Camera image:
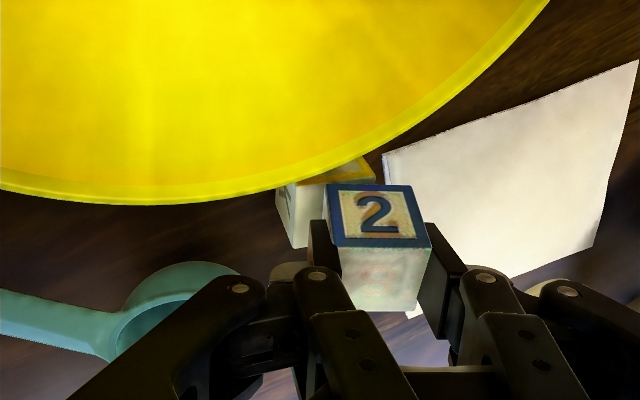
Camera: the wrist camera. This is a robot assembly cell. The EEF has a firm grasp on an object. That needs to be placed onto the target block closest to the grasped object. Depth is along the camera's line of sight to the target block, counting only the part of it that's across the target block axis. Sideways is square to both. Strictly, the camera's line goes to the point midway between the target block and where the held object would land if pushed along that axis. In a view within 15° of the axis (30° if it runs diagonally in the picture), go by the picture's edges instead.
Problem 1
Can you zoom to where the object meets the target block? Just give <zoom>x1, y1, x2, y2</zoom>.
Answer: <zoom>240, 100, 450, 310</zoom>
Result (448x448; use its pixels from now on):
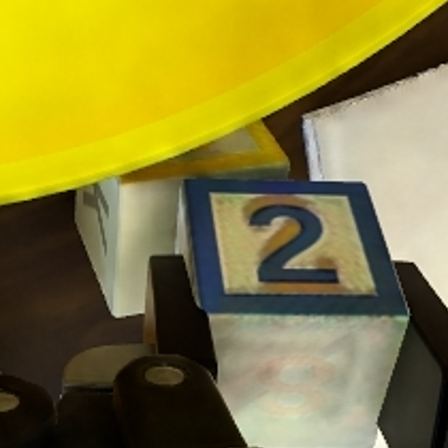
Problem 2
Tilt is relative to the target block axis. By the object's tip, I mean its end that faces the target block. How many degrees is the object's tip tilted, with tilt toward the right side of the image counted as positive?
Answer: 14°
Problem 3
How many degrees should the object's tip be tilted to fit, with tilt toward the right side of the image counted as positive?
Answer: -14°
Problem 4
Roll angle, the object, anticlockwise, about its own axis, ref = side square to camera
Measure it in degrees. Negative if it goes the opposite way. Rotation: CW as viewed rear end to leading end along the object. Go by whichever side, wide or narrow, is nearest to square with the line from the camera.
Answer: -14
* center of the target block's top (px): [200, 243]
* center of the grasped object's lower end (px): [263, 247]
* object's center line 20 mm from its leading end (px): [280, 336]
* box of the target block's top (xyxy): [112, 160, 293, 321]
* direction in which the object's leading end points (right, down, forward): [-0.06, -0.64, 0.76]
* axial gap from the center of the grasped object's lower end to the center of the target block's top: 6.0 mm
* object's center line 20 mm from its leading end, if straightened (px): [312, 329]
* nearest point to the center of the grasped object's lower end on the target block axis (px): [212, 265]
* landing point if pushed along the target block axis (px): [250, 226]
